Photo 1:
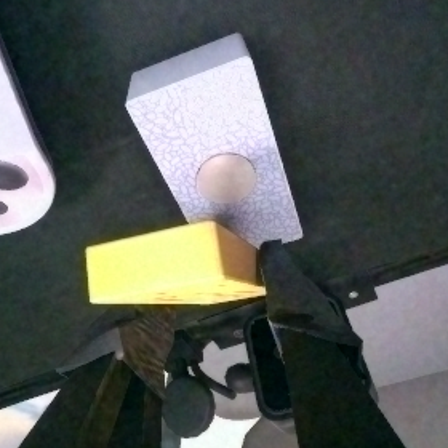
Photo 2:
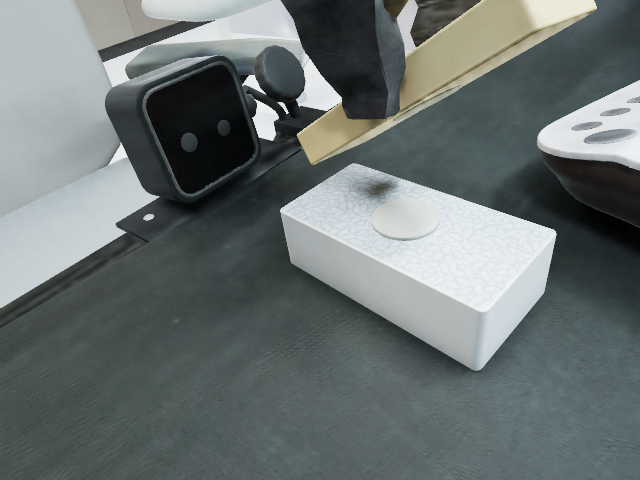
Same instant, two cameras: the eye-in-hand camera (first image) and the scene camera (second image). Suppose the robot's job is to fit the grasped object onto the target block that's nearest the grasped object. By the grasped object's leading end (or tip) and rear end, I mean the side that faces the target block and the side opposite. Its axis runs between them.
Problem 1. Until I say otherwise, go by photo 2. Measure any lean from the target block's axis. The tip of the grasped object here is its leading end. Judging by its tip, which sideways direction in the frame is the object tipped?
Right
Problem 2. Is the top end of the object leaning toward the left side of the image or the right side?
Left side
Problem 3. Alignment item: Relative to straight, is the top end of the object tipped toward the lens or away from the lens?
The top end is tipped 27° away from the lens.
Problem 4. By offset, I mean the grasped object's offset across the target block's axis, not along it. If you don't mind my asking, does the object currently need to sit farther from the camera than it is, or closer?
closer
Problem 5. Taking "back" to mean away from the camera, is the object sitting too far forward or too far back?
too far back
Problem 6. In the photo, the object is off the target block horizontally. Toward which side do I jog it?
The left side
